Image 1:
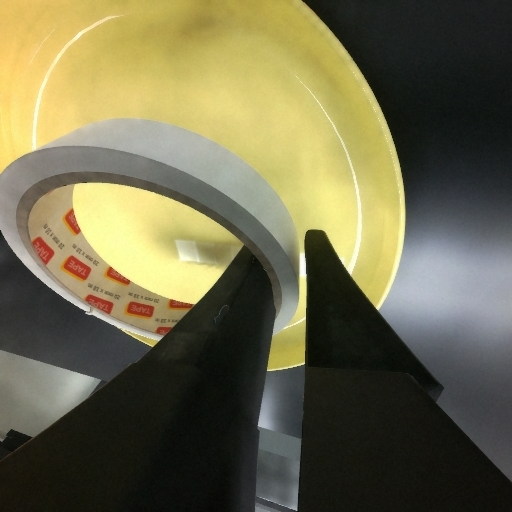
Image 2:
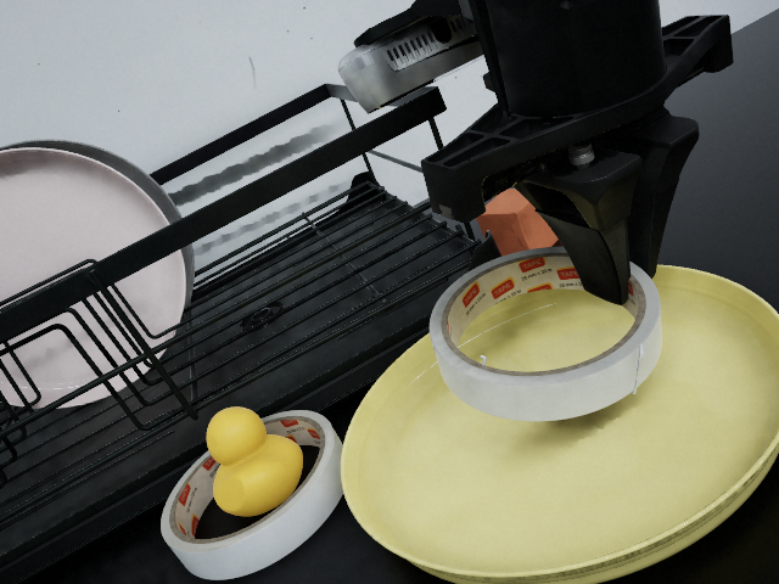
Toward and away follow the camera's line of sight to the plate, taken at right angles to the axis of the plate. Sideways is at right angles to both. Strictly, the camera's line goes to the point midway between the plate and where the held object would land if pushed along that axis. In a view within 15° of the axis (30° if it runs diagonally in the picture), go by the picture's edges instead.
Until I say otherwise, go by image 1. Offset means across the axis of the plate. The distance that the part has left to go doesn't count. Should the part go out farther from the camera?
Yes
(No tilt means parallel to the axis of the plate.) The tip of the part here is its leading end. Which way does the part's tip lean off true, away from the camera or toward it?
Toward
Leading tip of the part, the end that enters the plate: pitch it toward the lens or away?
Away
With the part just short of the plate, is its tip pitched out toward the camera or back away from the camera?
Out toward the camera
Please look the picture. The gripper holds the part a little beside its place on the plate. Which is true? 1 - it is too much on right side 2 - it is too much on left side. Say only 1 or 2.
1
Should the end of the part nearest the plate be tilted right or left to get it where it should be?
right
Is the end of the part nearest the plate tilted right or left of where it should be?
left
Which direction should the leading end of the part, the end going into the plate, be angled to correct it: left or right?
right
